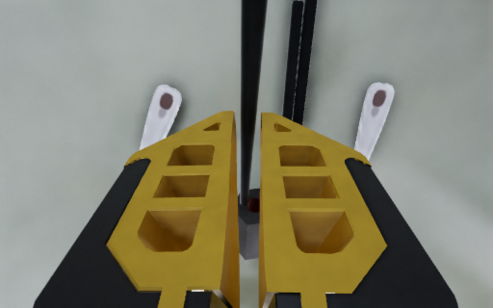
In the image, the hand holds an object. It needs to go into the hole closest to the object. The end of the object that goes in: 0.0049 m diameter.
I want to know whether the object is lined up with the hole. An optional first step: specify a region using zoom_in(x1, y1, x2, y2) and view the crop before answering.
zoom_in(180, 150, 280, 250)
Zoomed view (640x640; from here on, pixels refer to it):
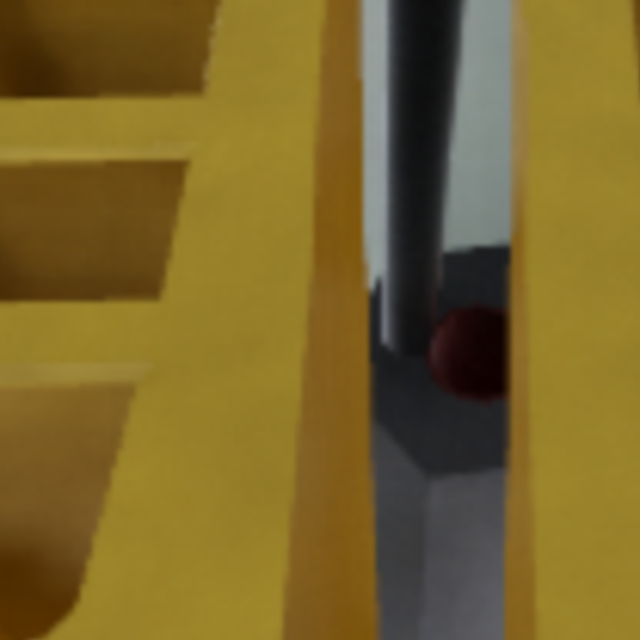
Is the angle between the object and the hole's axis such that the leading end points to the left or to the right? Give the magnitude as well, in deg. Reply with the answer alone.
1° left
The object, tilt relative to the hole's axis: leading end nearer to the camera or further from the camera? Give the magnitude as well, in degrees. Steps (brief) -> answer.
If it were straight, the object would be seen about 34° from end-on
It's seen about 27° from end-on
Its back end leans 34 - 27 = 7° nearer to the camera, so its leading end points further from the camera
Answer: 7° further
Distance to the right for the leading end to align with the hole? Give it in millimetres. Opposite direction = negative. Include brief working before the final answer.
Leading end at [408, 340], hole at [482, 352]
Gap along the axis ≈ 1.4 mm
Pushed straight in, it lands at [408, 349]
Its miss has a component of 74.1 px to the left
Scale that way ≈ 11.7 px/mm
Offset = 74.1 / 11.7 = 6.3 mm
Answer: 6.3
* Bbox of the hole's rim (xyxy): [430, 309, 534, 397]
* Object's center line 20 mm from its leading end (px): [414, 218]
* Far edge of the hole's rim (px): [484, 309]
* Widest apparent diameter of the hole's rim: 105 px
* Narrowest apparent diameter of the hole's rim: 88 px
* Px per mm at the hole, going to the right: 11.7
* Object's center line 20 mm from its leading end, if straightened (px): [414, 191]
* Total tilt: 7°
